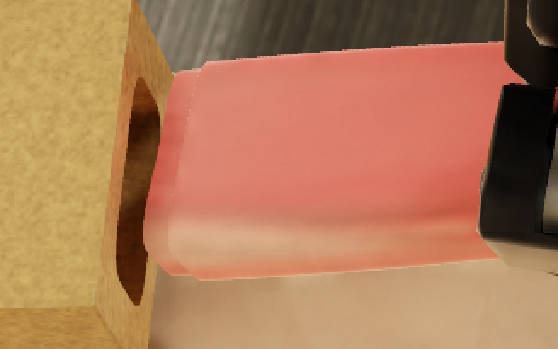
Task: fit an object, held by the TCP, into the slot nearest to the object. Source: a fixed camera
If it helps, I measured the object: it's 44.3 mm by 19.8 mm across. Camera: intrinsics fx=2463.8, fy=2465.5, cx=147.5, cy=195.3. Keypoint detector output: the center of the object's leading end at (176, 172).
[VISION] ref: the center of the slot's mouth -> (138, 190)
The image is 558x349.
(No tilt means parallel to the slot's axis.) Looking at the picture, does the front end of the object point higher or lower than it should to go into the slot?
lower
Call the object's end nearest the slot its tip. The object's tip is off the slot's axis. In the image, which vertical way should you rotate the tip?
Up
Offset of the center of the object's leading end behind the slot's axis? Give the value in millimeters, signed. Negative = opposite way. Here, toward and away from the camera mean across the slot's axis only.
1.5
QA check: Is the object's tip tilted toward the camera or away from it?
The tip is tilted 12.7° away from the camera.
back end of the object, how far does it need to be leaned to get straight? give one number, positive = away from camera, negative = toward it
+12.7°
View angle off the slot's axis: 73.9°
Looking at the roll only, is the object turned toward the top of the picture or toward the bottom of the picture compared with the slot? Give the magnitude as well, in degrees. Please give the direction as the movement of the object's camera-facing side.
Up, 0.4°
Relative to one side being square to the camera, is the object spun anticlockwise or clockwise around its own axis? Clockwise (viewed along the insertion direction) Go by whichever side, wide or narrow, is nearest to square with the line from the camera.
Clockwise
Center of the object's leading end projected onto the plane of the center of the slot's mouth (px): (140, 173)
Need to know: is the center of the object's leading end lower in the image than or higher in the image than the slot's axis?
Higher
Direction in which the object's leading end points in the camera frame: [-0.88, 0.06, 0.48]
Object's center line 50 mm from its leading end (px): (403, 156)
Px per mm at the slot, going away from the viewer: 1.4
